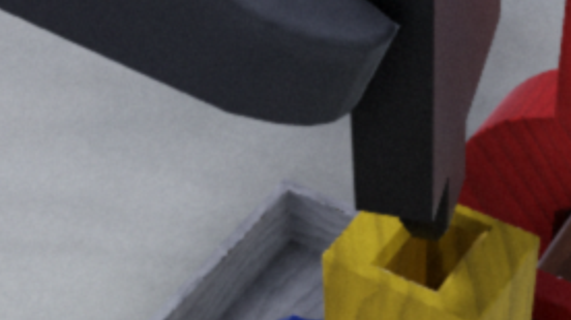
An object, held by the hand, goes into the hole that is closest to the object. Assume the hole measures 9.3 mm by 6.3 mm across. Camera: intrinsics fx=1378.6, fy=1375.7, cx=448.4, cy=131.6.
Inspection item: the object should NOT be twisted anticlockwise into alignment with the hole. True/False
True
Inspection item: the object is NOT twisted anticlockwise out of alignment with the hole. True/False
False
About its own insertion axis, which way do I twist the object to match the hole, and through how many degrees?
Clockwise, through 16 degrees.
